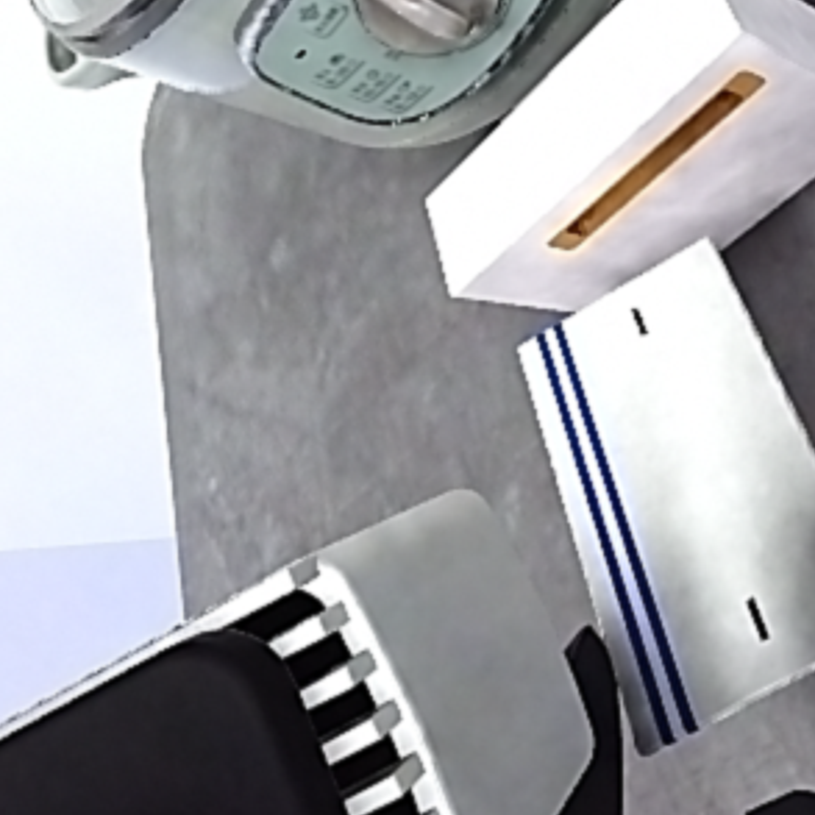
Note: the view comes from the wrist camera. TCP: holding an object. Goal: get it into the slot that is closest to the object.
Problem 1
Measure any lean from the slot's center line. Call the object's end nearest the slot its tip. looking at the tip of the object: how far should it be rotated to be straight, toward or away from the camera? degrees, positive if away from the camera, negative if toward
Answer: -7°

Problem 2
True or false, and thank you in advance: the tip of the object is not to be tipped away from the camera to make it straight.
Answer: True

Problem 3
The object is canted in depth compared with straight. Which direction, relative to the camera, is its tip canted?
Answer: Away from the camera

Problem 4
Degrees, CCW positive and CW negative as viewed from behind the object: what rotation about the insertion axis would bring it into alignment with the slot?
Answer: 21°

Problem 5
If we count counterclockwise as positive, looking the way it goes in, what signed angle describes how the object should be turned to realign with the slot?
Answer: 21°

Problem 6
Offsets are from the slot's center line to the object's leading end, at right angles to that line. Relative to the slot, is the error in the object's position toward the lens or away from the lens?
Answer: Away from the lens

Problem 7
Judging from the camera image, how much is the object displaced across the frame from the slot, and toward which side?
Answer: 19.9 mm toward the left

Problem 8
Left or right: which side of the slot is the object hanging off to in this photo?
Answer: left

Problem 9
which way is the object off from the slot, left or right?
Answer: left
